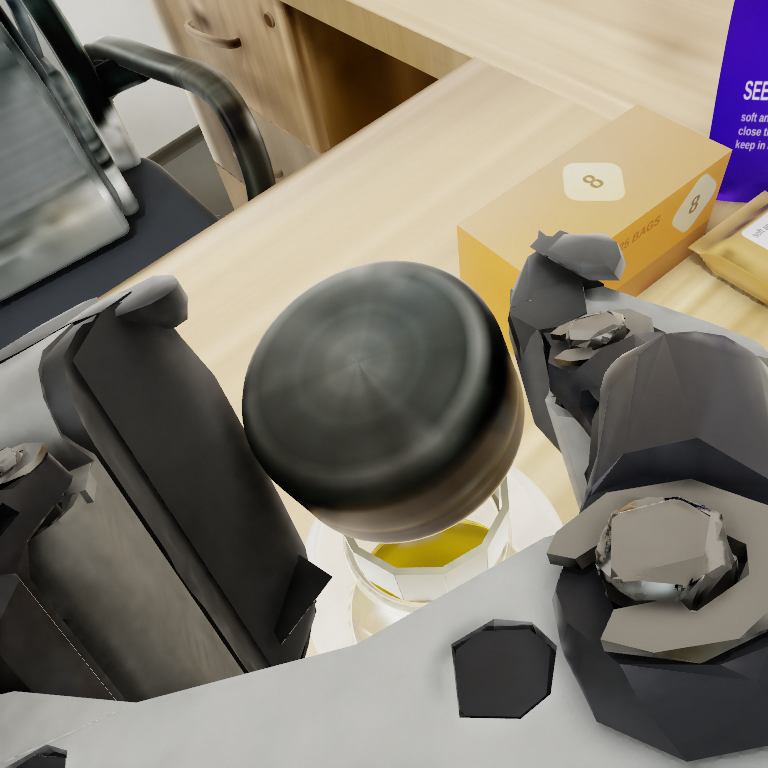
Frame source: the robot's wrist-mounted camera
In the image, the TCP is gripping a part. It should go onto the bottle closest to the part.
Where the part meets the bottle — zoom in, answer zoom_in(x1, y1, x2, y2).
zoom_in(220, 190, 690, 660)
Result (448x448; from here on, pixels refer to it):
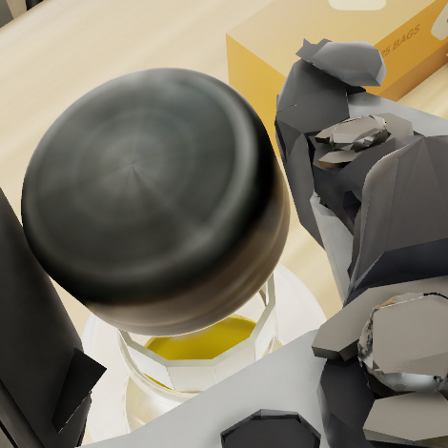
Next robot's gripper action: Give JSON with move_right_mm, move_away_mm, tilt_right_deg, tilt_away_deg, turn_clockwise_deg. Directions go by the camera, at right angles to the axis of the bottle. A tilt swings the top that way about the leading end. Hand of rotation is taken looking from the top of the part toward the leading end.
{"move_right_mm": 0.6, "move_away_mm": 0.1, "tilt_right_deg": 12, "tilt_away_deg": 1, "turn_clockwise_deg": 0}
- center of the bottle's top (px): [189, 284]
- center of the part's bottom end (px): [172, 221]
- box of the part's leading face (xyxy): [64, 123, 291, 337]
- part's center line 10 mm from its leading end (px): [153, 194]
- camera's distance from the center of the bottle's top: 13.5 cm
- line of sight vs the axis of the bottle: 26 deg
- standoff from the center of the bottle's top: 0.0261 m
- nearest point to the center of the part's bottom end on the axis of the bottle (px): [175, 220]
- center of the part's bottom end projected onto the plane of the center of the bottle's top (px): [187, 285]
